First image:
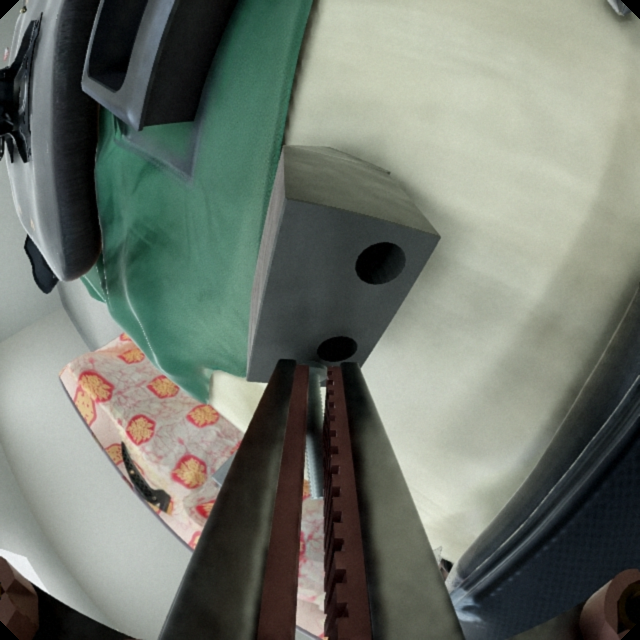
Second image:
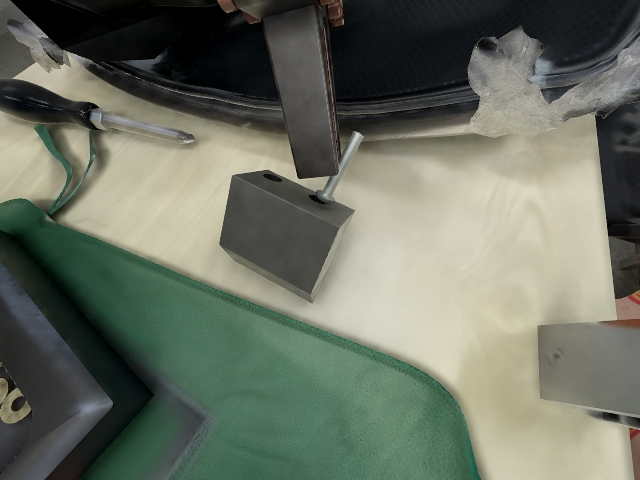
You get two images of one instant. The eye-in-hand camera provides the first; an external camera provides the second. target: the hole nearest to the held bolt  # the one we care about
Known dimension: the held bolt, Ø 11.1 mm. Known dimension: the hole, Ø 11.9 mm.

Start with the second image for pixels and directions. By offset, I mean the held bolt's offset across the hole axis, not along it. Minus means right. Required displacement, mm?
3 mm
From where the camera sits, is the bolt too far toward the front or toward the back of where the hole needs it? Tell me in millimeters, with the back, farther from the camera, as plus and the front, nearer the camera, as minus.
-9 mm
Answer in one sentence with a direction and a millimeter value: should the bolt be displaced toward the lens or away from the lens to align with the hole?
It should be displaced 9 mm away from the lens.
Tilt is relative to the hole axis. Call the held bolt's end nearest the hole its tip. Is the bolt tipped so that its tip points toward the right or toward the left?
Its tip points toward the left.
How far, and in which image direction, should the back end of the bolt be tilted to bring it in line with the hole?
7° to the left
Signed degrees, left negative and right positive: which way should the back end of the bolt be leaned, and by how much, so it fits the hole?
-7°
